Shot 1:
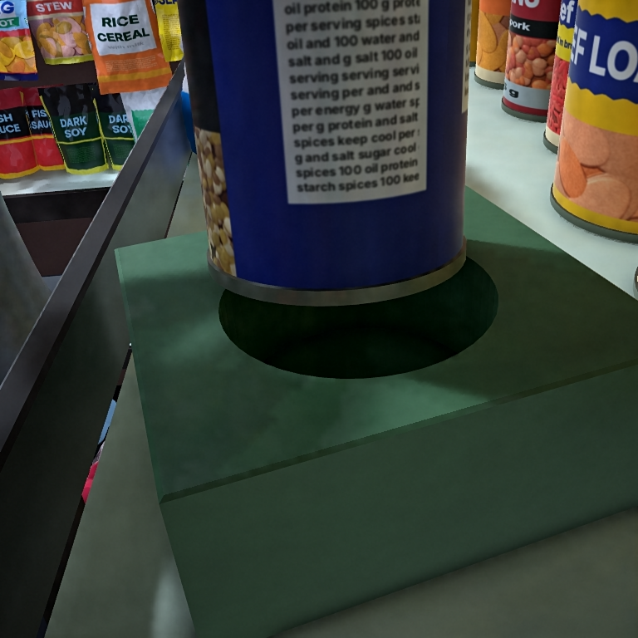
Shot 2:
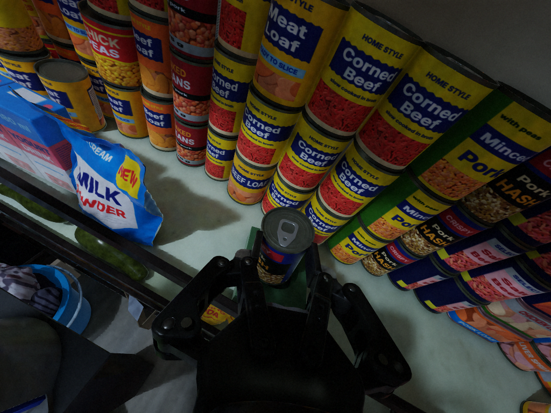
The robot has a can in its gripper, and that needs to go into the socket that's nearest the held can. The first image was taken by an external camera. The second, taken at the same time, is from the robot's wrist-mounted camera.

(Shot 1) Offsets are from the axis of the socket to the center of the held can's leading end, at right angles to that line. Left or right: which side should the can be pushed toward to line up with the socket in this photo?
right

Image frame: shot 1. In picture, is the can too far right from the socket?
No

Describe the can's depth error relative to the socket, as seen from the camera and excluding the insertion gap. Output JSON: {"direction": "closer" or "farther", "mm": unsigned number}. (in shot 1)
{"direction": "farther", "mm": 8}

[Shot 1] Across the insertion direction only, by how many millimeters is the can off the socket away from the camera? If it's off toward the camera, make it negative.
+8 mm

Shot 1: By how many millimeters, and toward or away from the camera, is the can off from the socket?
8 mm away from the camera.

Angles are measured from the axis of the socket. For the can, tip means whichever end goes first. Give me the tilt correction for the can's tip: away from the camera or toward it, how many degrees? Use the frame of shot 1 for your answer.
Away from the camera, 8°

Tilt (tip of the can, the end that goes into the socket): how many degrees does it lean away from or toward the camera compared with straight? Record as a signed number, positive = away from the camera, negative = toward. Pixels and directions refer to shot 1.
-8°

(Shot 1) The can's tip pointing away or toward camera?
toward
